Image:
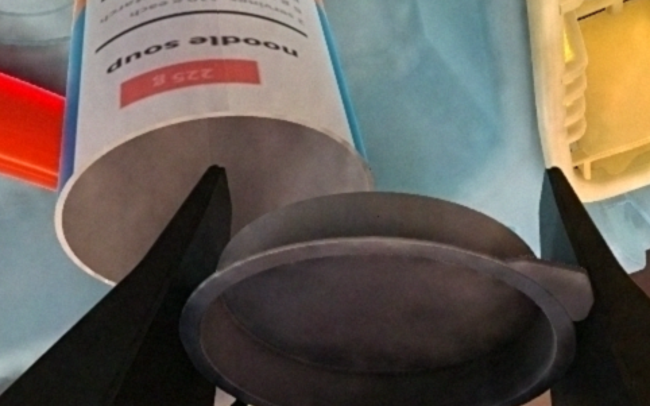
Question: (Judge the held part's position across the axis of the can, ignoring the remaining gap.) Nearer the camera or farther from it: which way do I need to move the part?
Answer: Farther from it.

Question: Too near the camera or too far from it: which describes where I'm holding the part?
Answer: Too near the camera.

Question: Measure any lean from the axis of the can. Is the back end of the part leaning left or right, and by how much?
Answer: Left, 15°

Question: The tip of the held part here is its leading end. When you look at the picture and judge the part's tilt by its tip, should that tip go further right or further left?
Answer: The tip should go further left.

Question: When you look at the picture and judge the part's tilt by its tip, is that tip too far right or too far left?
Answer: The tip is too far right.

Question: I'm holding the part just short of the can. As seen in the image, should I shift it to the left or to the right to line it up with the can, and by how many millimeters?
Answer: To the left, 26.2 mm

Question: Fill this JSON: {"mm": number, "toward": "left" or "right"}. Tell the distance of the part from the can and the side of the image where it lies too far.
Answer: {"mm": 26.2, "toward": "right"}

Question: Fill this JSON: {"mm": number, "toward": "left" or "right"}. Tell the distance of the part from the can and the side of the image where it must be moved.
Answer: {"mm": 26.2, "toward": "left"}

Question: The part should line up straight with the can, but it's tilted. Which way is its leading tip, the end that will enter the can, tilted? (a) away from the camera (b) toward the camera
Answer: a

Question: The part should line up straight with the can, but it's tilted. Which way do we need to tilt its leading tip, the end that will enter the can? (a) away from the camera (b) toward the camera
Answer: b
